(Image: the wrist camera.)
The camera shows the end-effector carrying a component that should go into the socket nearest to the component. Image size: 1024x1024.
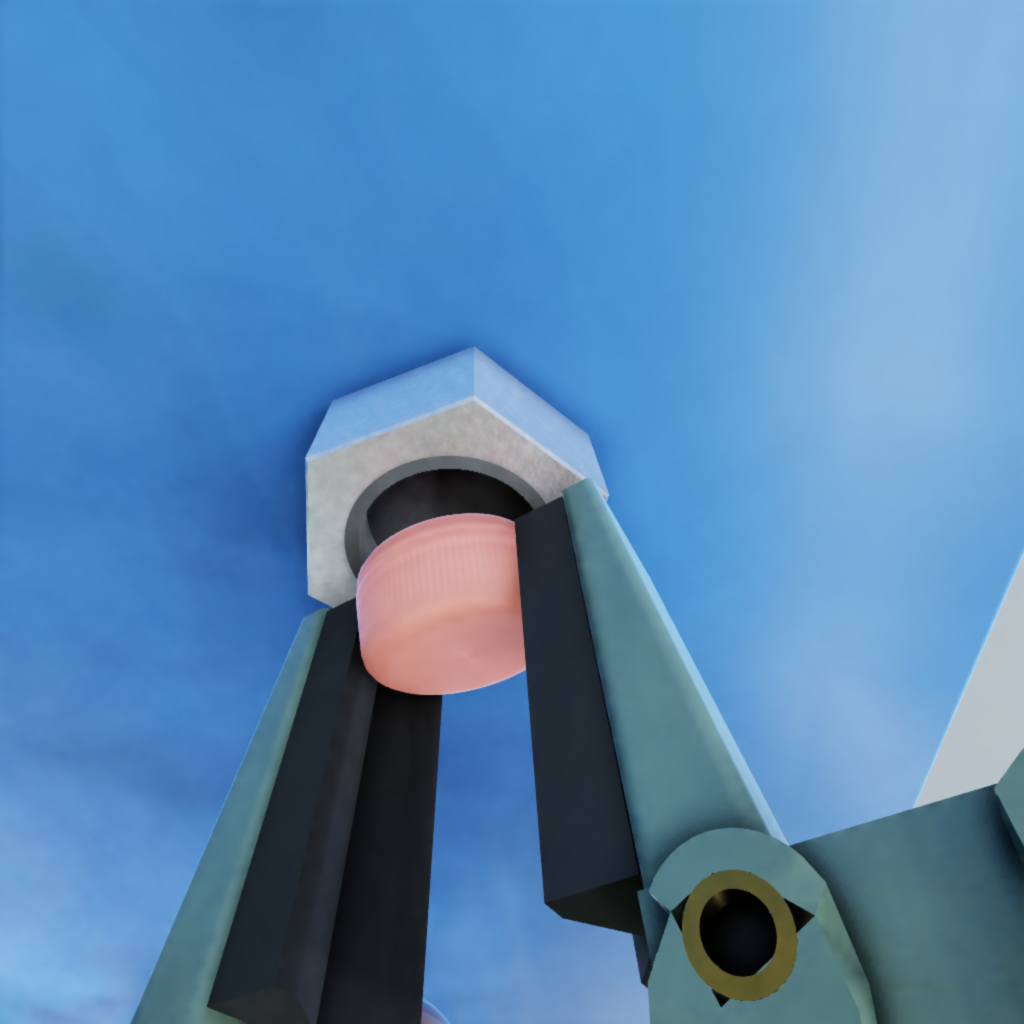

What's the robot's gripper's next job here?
Tilt the component's tail end 12.4° left and 17.1° towards the camera, pivoting on its leading end. Move the component 2.1 mm away from the camera. Then guide it straight in.
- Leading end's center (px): [450, 566]
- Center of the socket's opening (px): [452, 548]
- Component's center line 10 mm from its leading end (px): [462, 625]
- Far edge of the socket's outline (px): [448, 616]
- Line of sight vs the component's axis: 57.1°
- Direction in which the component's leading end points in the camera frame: [-0.24, -0.77, 0.59]
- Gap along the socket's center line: 7.2 mm
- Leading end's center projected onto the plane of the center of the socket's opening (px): [451, 538]
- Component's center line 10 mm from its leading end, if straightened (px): [447, 612]
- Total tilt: 21.0°
